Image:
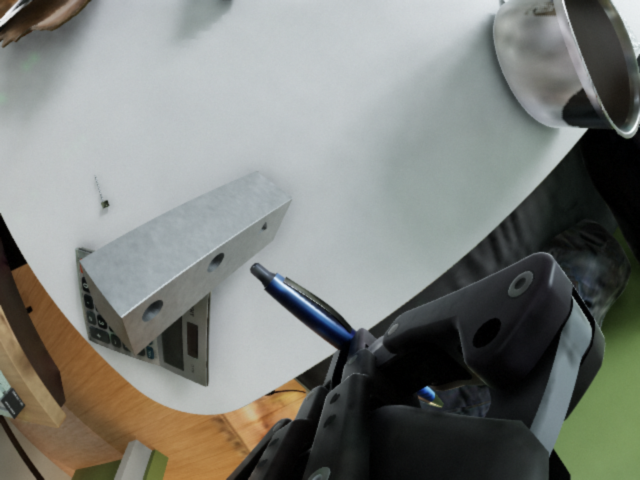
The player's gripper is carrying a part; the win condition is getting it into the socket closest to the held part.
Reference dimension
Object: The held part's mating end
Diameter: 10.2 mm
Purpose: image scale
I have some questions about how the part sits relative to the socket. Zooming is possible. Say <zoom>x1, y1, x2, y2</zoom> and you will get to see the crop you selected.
<zoom>140, 190, 310, 360</zoom>
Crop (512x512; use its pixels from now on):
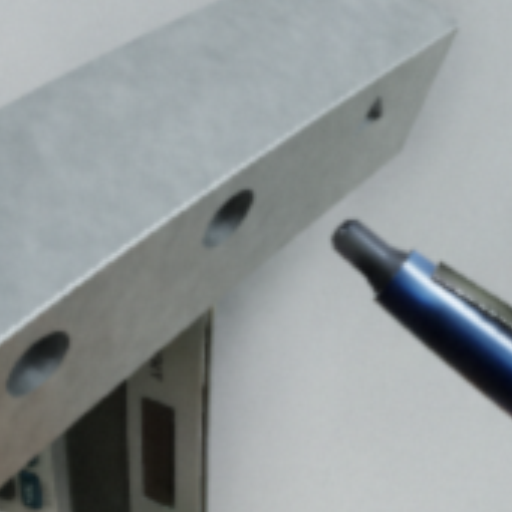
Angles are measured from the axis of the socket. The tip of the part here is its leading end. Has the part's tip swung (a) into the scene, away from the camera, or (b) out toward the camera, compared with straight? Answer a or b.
b
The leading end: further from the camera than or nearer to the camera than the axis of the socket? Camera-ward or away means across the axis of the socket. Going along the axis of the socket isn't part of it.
Nearer
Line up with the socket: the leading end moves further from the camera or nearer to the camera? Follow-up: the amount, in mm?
Further, 5 mm
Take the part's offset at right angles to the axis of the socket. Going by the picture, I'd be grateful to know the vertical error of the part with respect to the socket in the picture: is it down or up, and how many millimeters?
Up, 10 mm
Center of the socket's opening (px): (228, 218)
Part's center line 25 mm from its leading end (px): (464, 330)
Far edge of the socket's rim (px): (238, 226)
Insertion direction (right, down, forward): [-0.80, -0.59, 0.11]
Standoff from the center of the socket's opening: 16 mm
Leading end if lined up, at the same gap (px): (302, 282)
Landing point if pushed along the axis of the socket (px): (260, 164)
